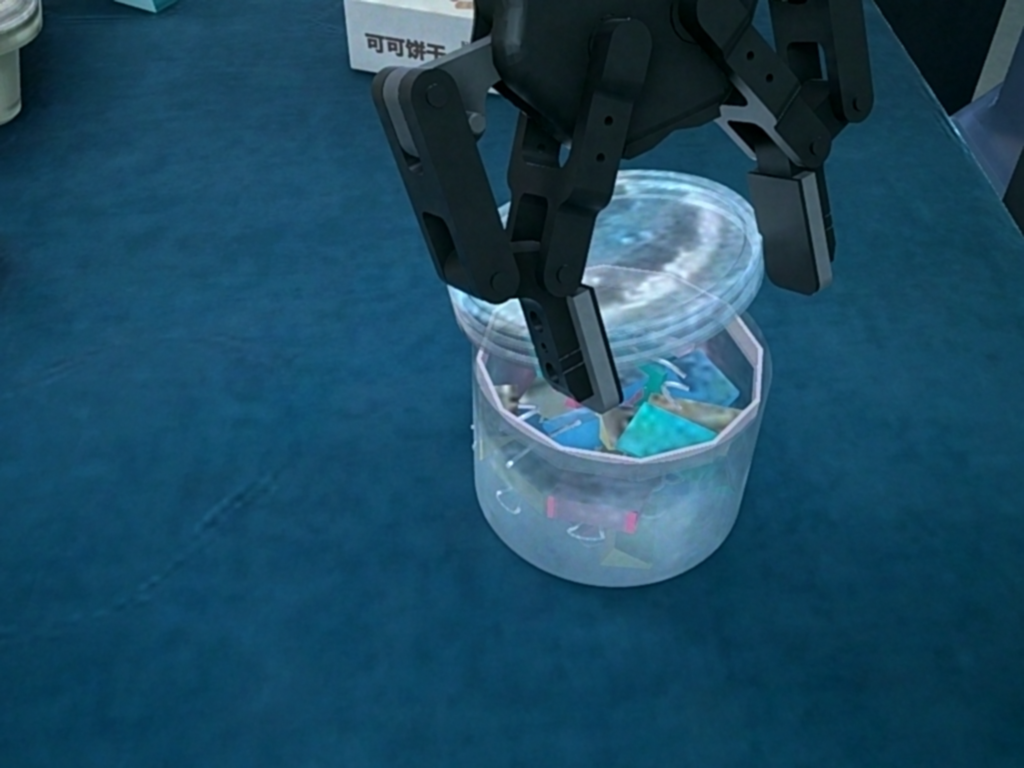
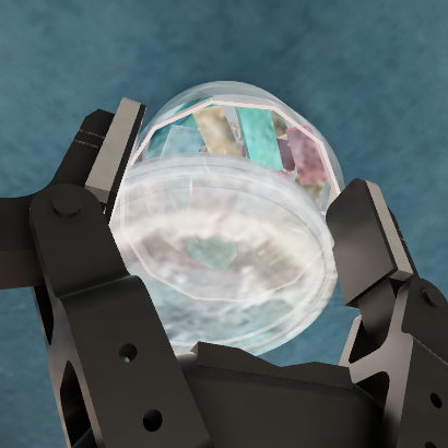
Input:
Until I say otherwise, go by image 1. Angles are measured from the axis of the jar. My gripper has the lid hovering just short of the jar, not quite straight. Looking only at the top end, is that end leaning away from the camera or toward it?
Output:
Away from the camera.
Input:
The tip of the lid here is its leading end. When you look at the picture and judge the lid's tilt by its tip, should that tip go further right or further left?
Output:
The tip should go further left.
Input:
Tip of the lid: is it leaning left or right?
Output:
Right.
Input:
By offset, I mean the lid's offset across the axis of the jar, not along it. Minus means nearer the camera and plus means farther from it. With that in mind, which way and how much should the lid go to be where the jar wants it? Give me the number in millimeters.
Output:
-18 mm
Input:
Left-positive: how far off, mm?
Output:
7 mm
